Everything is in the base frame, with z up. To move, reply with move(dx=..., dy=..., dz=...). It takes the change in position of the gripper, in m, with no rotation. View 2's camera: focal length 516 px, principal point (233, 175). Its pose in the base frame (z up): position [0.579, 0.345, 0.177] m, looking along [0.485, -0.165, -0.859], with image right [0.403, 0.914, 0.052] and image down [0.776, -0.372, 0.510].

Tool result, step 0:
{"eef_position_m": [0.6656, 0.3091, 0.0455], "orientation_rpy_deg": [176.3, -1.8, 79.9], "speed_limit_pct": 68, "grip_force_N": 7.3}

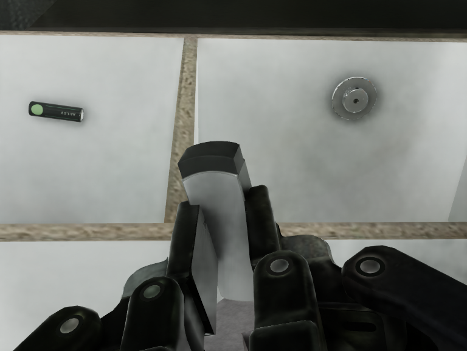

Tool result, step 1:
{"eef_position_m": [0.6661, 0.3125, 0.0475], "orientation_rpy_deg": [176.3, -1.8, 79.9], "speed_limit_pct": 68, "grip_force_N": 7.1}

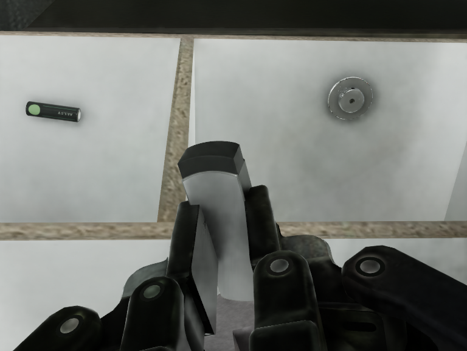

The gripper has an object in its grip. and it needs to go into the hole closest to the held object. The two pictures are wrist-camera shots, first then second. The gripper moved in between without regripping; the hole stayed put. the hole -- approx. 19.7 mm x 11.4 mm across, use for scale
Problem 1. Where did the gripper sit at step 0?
[0.6656, 0.3091, 0.0455]
